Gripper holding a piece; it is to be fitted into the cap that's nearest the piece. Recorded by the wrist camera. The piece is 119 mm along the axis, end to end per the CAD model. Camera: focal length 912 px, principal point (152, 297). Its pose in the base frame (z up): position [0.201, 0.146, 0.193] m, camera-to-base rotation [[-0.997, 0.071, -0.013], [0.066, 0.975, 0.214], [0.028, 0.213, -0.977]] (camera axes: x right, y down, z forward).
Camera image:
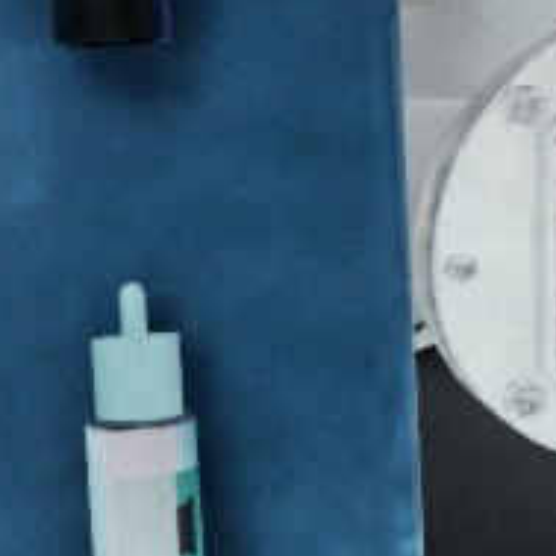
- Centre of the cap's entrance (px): (111, 43)
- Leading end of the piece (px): (131, 282)
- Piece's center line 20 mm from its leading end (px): (140, 419)
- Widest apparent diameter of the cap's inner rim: 101 px
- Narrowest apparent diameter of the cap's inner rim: 6 px
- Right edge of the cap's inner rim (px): (162, 40)
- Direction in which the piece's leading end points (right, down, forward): [-0.06, -1.00, -0.01]
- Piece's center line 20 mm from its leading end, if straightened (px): (141, 413)
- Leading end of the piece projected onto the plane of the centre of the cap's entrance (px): (114, 43)
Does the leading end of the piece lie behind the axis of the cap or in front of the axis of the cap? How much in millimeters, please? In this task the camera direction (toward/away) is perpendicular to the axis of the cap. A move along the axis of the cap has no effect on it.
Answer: Unclear from this view: probably between 20.0 mm in front and 9.0 mm behind. A closer look or another angle would help.
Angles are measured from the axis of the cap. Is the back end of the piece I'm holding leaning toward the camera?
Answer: Yes.
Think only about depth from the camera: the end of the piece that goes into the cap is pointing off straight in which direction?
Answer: Away from the camera
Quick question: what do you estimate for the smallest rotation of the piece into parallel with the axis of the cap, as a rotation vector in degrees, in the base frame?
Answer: [-12, 0, 0]
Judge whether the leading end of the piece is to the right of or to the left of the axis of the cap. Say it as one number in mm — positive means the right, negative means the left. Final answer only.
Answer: 0.3
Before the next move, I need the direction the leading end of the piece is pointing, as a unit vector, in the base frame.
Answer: [-0.01, -0.98, -0.20]
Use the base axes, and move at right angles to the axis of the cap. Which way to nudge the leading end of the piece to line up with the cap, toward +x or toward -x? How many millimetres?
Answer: 0.3 mm +x
